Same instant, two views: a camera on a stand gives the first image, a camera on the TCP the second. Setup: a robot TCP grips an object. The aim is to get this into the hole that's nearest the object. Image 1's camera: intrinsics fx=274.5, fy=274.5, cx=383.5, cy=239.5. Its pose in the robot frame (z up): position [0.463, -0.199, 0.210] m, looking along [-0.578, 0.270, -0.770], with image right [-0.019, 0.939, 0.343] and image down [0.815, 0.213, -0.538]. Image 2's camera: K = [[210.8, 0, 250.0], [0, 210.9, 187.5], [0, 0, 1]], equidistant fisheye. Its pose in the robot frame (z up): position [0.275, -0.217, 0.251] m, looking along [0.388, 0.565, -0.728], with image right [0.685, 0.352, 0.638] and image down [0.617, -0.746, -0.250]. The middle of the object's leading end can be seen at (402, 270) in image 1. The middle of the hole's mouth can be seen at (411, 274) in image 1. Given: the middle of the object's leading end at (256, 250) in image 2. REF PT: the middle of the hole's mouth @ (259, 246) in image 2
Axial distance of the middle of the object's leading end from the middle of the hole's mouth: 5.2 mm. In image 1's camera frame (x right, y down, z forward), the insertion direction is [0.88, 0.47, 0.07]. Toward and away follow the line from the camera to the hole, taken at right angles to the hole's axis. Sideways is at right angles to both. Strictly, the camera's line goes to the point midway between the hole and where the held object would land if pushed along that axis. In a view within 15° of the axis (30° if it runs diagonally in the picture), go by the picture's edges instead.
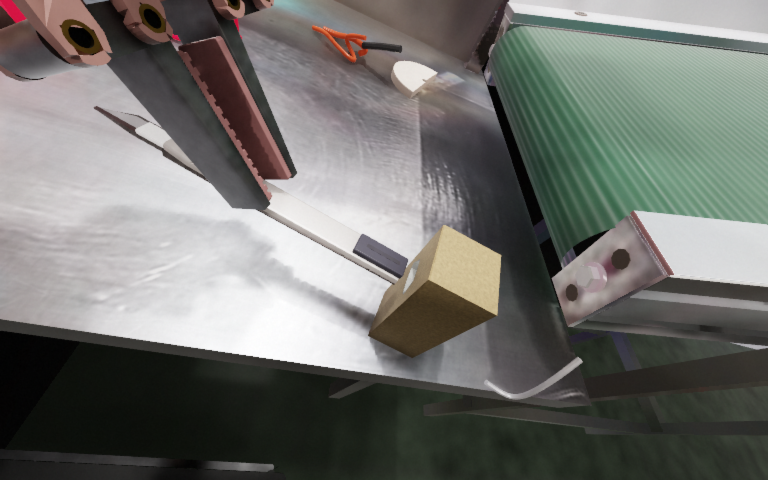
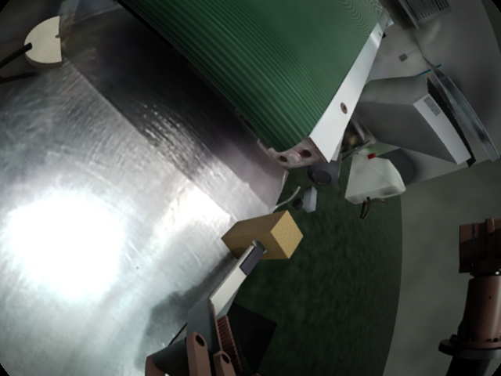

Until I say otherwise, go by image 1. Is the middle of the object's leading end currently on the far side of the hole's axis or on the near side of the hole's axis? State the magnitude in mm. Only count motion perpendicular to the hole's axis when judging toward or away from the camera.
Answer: 0.0 mm
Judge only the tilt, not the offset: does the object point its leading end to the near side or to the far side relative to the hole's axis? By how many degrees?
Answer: 3° to the far side
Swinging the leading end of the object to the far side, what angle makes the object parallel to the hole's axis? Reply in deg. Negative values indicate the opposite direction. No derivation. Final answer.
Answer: -3
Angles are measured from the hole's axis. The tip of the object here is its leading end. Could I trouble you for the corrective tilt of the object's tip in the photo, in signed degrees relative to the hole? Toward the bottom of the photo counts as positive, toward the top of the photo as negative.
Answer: -2°
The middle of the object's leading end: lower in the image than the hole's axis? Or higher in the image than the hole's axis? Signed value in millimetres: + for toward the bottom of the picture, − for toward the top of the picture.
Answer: 0.4
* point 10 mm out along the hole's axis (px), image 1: (394, 266)
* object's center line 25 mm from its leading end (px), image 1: (360, 247)
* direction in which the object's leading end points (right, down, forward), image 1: [0.86, 0.49, 0.12]
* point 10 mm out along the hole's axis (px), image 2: (254, 253)
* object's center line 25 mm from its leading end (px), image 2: (243, 268)
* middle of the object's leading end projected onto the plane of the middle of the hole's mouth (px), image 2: (259, 246)
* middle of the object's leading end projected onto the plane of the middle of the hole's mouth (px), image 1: (411, 275)
